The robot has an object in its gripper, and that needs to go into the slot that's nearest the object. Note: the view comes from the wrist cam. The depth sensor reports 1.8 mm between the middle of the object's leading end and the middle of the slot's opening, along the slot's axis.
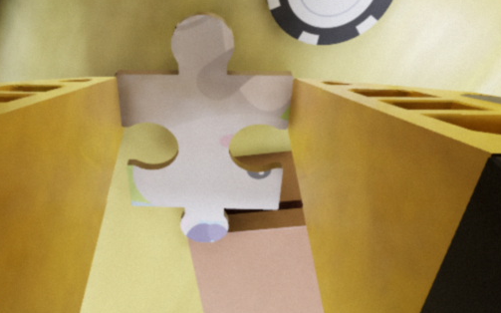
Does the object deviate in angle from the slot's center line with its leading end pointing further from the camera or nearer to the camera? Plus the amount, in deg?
0°
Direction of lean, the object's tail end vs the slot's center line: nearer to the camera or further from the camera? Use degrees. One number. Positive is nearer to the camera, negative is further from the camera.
0
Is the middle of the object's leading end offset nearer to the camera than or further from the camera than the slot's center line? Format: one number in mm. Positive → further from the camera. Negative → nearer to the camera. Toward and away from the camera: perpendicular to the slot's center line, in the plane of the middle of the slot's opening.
-12.2
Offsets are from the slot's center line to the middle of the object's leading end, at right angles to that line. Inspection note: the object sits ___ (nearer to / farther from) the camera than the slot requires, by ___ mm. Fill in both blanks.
Nearer to, 12.2 mm
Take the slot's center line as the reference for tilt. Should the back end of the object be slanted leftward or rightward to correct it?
It should be slanted leftward.
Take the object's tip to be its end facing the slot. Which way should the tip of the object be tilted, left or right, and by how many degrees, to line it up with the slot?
Right, 7 degrees
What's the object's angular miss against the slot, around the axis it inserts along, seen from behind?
2 degrees clockwise
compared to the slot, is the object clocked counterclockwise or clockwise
clockwise
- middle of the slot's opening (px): (277, 206)
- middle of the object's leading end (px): (204, 239)
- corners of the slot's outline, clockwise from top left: (213, 208), (341, 195), (345, 203), (213, 216)
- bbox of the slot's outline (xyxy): [213, 195, 345, 216]
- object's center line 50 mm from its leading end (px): (203, 95)
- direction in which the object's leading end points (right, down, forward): [0.02, 0.88, 0.47]
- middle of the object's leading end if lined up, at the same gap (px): (277, 202)
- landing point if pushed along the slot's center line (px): (205, 243)
